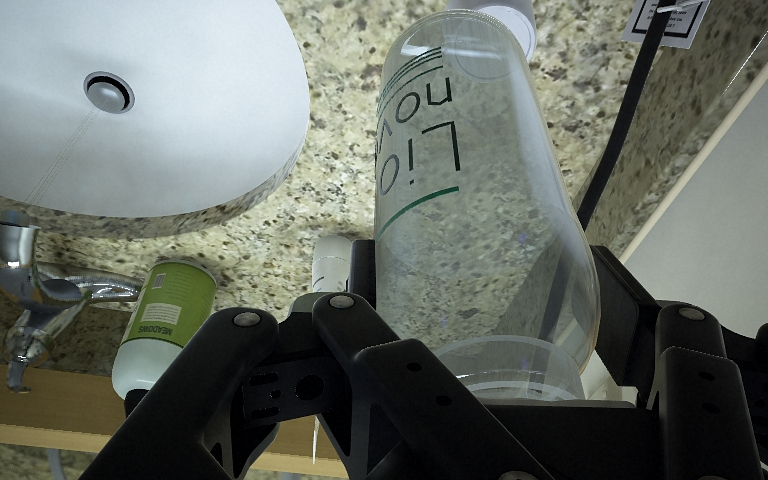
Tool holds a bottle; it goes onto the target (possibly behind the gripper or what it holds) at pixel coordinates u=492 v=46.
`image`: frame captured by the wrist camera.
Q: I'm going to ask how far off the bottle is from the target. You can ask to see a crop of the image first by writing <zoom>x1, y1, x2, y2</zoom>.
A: <zoom>320, 0, 750, 430</zoom>
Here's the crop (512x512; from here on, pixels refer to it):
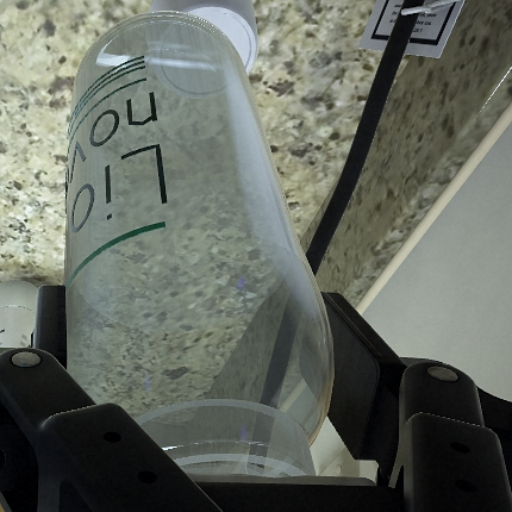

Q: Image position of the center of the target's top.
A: [205, 55]

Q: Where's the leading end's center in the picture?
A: [157, 87]

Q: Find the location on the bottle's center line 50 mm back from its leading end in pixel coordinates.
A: [170, 187]

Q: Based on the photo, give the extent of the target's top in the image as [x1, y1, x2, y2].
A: [154, 5, 258, 99]

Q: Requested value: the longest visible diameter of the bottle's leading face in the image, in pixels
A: 169 px

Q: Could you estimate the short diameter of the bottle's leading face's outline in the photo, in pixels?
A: 144 px

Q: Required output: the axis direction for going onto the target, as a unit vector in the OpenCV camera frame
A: [0.02, -0.73, 0.68]

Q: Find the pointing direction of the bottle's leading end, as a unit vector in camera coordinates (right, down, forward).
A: [0.00, -0.74, 0.67]

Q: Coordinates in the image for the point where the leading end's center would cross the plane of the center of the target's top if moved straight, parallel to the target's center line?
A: [157, 81]

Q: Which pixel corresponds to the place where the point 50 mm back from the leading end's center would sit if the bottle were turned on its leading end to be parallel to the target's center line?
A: [168, 184]

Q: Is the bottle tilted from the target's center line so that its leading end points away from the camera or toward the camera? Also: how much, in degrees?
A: toward, 1 degree

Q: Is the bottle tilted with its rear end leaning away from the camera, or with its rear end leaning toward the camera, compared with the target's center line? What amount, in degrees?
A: away, 1 degree

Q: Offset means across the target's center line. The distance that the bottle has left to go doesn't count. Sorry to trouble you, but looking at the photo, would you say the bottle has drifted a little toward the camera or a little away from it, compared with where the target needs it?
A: away

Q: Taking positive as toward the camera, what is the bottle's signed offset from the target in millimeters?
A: -5.9 mm

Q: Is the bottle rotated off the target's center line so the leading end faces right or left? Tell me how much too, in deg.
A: left, 1 degree

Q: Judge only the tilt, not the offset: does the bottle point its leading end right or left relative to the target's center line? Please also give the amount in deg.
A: left, 1 degree

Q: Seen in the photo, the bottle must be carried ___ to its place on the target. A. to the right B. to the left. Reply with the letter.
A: A
